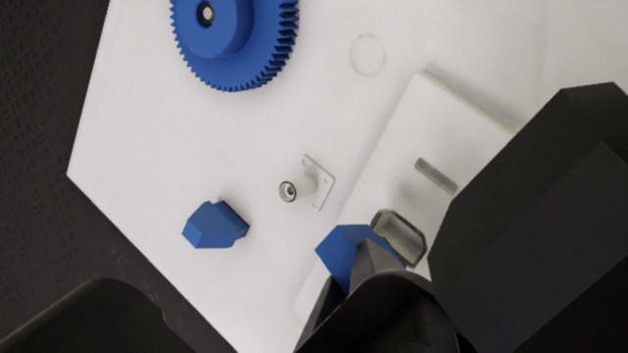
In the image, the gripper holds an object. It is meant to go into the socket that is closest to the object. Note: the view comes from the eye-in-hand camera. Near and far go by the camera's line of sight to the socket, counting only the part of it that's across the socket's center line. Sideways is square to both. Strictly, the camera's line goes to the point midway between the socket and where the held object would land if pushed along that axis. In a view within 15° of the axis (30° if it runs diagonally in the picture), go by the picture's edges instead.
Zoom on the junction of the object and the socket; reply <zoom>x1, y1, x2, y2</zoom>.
<zoom>330, 170, 510, 350</zoom>
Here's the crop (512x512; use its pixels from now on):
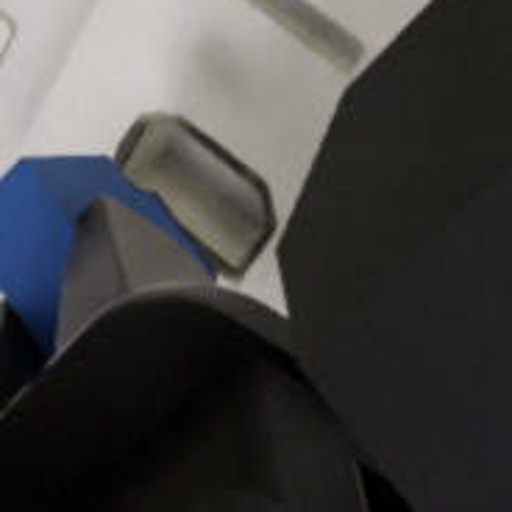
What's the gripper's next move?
Tilt the object's back end 12.3° toward the bottom of the picture and 7.0° further from the camera, pivoting on its leading end. Twist it 9.5° anticlockwise, as seen from its back end. Move the object 4.9 mm toward the top of the picture and 2.6 mm further from the camera. Then guide it straight in.
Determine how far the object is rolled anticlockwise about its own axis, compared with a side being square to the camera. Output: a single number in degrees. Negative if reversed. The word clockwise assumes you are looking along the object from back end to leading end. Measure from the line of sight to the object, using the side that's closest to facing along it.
34.2
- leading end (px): (164, 252)
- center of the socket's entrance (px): (194, 189)
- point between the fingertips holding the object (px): (87, 277)
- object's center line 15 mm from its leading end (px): (96, 260)
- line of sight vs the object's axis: 31.2°
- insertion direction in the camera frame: [0.59, -0.20, 0.78]
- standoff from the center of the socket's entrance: 15.9 mm
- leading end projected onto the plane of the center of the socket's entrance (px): (229, 215)
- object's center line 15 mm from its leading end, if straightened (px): (97, 292)
